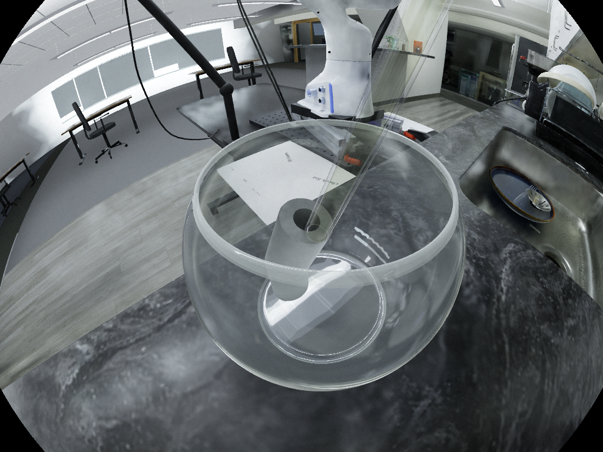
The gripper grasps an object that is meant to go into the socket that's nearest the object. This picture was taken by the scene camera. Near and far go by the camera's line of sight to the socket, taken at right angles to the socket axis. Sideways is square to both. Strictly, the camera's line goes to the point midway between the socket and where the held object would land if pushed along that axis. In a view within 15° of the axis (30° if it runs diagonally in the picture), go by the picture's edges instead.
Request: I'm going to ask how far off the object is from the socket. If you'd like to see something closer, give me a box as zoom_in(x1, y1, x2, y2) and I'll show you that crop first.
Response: zoom_in(240, 160, 360, 280)
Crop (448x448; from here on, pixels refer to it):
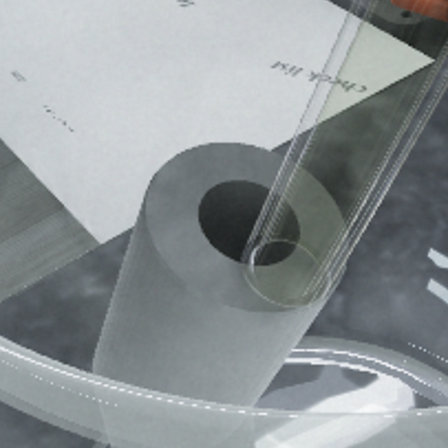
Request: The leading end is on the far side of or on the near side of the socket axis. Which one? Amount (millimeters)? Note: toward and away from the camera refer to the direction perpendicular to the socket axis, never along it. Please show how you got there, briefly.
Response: Leading end at (285, 270), socket at (249, 221)
Gap along the axis ≈ 1.2 mm
Pushed straight in, it lands at (282, 276)
Its miss has a component of 32.6 px to the near side
Scale that way ≈ 6.83 px/mm
Offset = 32.6 / 6.83 = 4.8 mm
=> near side, 4.8 mm
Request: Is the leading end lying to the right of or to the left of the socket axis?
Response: right
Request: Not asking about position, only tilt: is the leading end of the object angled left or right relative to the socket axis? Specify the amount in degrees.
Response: right, 2 degrees
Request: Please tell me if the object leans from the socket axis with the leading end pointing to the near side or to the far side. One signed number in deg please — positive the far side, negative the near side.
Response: -1
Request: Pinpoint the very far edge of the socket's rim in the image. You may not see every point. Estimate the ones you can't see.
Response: (268, 188)
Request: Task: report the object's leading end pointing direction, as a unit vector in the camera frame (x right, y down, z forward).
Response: [-0.25, 0.60, 0.76]
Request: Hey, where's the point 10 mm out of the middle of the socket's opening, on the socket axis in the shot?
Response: (276, 166)
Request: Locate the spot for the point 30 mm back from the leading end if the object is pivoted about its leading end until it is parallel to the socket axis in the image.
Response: (397, 77)
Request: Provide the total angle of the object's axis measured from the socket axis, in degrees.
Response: 2 degrees
